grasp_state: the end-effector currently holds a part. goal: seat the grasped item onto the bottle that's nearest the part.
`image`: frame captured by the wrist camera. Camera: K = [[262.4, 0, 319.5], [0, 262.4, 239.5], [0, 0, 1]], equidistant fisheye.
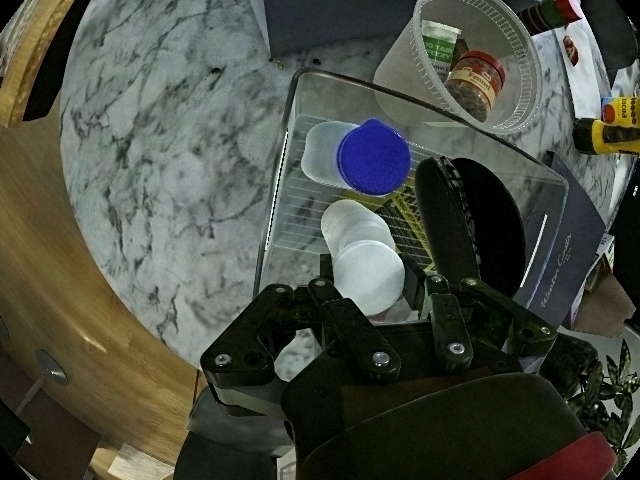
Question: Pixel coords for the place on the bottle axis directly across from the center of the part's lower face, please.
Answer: [382, 268]

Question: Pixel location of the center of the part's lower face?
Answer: [365, 275]

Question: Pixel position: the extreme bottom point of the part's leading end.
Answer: [363, 308]

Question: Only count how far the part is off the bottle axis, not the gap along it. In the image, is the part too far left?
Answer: Yes

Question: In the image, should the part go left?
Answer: No

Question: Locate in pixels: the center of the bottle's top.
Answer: [369, 252]

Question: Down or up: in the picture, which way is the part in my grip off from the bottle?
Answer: down

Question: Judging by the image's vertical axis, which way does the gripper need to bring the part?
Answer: Up

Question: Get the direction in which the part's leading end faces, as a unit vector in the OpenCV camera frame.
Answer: [-0.02, -0.20, 0.98]

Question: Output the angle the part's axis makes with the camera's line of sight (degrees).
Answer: 22°

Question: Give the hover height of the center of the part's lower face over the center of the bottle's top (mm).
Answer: 28.5 mm

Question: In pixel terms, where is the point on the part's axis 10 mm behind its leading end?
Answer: [368, 281]

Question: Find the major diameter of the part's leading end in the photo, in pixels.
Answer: 73 px

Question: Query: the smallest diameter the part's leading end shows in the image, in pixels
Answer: 67 px

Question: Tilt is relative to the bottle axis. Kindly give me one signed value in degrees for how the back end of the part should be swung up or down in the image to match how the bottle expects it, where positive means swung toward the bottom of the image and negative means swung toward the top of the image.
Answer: +6°

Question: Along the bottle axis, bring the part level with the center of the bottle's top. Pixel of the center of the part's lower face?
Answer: [355, 259]

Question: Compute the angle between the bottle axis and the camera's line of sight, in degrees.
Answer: 27°

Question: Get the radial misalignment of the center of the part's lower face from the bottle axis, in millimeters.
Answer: 11.9 mm
